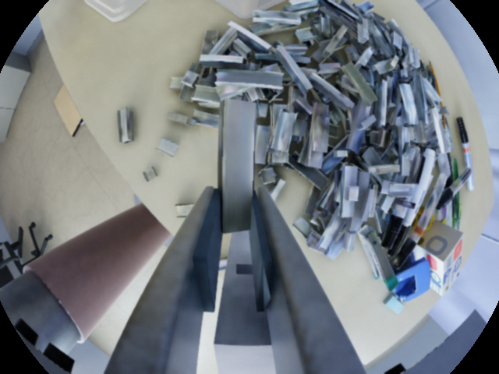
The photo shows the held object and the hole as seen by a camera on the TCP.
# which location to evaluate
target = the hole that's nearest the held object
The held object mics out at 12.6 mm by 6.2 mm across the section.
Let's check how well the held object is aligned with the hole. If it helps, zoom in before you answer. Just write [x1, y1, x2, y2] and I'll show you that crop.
[140, 100, 350, 310]
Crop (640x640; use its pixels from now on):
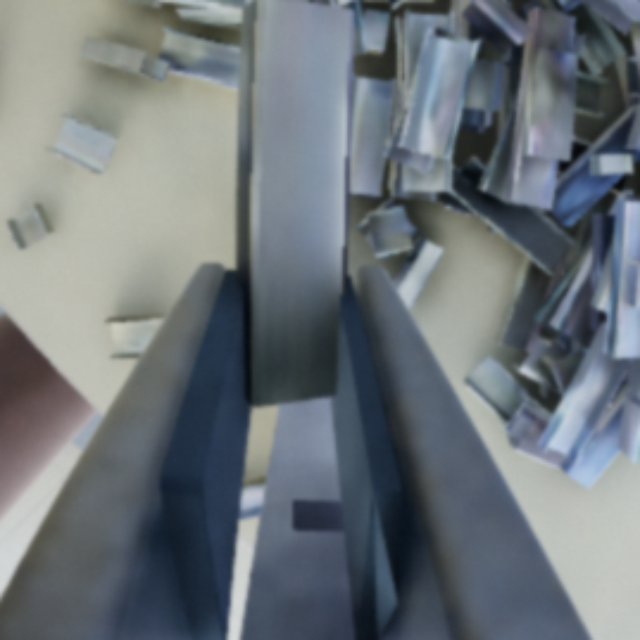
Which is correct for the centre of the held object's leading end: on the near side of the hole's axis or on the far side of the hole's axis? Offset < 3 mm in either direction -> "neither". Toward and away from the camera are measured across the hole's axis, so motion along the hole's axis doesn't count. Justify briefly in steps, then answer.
Leading end at (291, 392), hole at (342, 516)
Gap along the axis ≈ 19.2 mm
Pushed straight in, it lands at (289, 515)
Its miss has a component of 1.0 px to the near side
Scale that way ≈ 3.82 px/mm
Offset = 1.0 / 3.82 = 0.3 mm
Answer: neither
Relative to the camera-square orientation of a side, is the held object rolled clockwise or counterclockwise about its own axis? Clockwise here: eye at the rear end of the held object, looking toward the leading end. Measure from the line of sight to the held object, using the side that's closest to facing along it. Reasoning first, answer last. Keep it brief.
Across its leading end, its midline runs from (245, 399) to (334, 386)
Square to the camera, that would run from (242, 391) to (339, 392)
So it's rolled about 23° counterclockwise
Answer: Counterclockwise
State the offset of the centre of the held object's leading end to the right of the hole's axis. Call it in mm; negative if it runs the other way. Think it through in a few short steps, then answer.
Leading end at (291, 392), hole at (342, 516)
Gap along the axis ≈ 19.2 mm
Pushed straight in, it lands at (289, 515)
Its miss has a component of 53.0 px left
Scale that way ≈ 7.06 px/mm
Offset = 53.0 / 7.06 = 7.5 mm
Answer: -7.5
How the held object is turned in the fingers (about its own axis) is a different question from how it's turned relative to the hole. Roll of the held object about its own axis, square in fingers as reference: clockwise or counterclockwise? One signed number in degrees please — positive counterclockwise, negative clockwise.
23
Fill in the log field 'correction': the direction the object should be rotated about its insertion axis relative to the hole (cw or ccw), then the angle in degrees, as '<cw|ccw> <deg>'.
cw 26
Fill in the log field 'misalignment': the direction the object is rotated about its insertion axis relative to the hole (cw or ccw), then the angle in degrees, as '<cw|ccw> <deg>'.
ccw 26
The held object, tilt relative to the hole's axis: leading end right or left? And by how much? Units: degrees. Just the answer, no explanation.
1° right
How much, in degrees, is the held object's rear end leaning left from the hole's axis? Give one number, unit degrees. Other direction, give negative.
1
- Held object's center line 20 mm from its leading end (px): (292, 238)
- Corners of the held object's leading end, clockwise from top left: (237, 390), (324, 378), (345, 393), (253, 408)
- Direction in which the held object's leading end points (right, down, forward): [-0.02, 0.99, 0.15]
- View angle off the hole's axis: 56°
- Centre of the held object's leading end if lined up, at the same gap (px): (349, 394)
